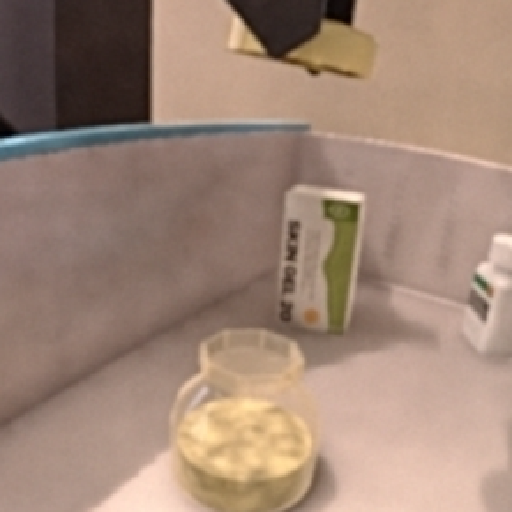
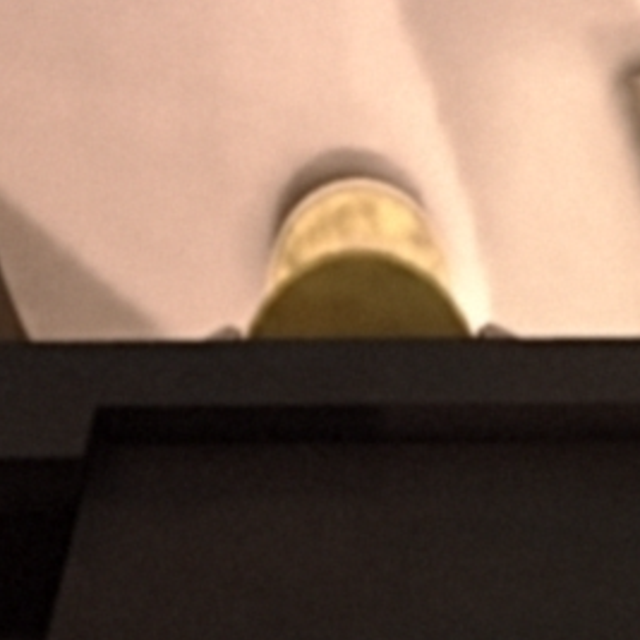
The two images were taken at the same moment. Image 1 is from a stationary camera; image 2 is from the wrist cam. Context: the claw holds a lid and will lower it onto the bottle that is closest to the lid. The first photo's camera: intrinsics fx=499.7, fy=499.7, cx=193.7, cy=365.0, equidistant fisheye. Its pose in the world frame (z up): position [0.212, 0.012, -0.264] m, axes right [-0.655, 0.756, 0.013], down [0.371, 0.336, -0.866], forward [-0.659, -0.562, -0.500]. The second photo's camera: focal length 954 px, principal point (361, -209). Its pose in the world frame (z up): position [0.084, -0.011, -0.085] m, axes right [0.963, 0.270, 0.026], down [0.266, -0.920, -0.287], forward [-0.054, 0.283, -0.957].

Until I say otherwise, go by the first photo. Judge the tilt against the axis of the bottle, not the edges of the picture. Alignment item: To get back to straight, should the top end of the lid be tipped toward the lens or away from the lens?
The top end should be tipped 2° away from the lens.
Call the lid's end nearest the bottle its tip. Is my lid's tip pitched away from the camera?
Yes.
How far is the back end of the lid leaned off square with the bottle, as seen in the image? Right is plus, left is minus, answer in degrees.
8°
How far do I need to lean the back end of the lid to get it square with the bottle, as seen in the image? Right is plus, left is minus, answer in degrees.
-8°
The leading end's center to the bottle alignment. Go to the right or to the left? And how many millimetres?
8 mm left
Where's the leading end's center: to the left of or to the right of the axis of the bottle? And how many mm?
8 mm right
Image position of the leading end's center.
(299, 63)
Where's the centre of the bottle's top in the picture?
(251, 351)
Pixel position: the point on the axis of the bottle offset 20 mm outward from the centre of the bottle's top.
(256, 287)
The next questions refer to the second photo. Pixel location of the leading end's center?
(358, 380)
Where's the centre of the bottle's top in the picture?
(362, 309)
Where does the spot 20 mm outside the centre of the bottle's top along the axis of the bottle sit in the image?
(365, 331)
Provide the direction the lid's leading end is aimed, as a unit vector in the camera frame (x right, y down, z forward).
[-0.02, 0.42, 0.91]
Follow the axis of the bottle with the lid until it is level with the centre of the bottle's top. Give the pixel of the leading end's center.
(350, 275)
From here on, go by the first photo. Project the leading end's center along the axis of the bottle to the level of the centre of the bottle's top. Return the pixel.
(277, 353)
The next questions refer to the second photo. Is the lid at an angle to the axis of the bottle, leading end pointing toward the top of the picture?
no
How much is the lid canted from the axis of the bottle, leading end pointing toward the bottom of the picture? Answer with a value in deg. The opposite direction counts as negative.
8
